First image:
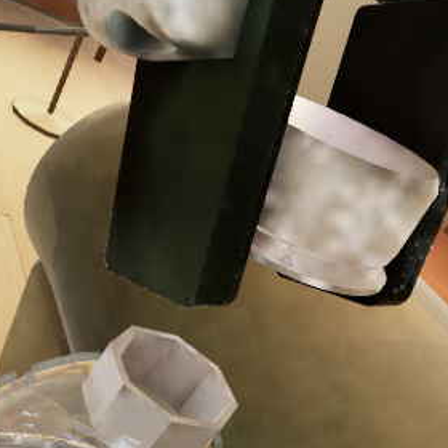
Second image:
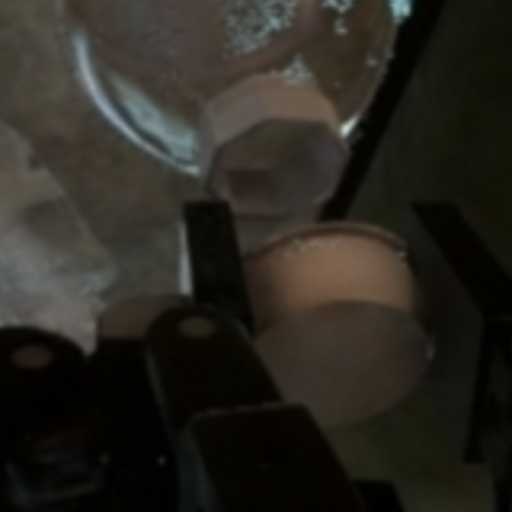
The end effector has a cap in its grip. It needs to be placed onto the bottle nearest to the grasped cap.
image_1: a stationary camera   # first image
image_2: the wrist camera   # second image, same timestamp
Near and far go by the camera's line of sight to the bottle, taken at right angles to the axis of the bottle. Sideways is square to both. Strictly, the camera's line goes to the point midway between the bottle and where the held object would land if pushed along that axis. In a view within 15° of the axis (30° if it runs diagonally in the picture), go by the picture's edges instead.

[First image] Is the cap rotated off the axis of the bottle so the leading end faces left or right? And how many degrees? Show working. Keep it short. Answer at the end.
Leading end at (280, 235)
10 mm back along its center line: (325, 164)
If it were straight, that would be at (331, 168)
The difference has a component of 7.8 px left
At about 7.81 px/mm, that's 7.8 / 7.81 = 1.0 mm
Its tail end leans asin(1.0 / 10) = 6° that way, so its leading end points right
So: right, 6°
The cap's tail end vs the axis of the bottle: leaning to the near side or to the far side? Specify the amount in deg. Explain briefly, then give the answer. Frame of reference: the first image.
Leading end at (280, 235)
10 mm back along its center line: (325, 164)
If it were straight, that would be at (331, 168)
The difference has a component of 0.3 px to the far side
At about 1.75 px/mm, that's 0.3 / 1.75 = 0.2 mm
Its tail end leans asin(0.2 / 10) = 1° that way, so its leading end points to the near side
So: far side, 1°
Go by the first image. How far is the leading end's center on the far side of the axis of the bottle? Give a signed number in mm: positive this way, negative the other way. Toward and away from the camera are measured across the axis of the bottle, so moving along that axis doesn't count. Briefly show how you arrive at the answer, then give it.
The first image: leading end at (280, 235), bottle at (174, 375)
The second image: leading end at (318, 296), bottle at (276, 172)
Let g be the gap along the axis, d the offset away from the first image's camera, and s the offset to the right in the first image
s ≈ 0.0 mm
In the first image it looks 23.8 mm out along the axis: 0.86 g + 0.5 d = 23.8
In the second image it looks 0.6 mm across the axis (right is positive): 0.94 d + 0.34 s = 0.6
Solving: g = 27.3 mm, d = 0.6 mm
So: +0.6
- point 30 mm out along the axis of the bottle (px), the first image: (293, 218)
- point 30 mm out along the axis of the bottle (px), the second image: (319, 314)
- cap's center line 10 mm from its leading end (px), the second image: (333, 347)
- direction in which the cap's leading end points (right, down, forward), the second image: [-0.07, -0.64, 0.76]
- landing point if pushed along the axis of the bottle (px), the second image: (279, 169)
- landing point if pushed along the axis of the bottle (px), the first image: (175, 373)
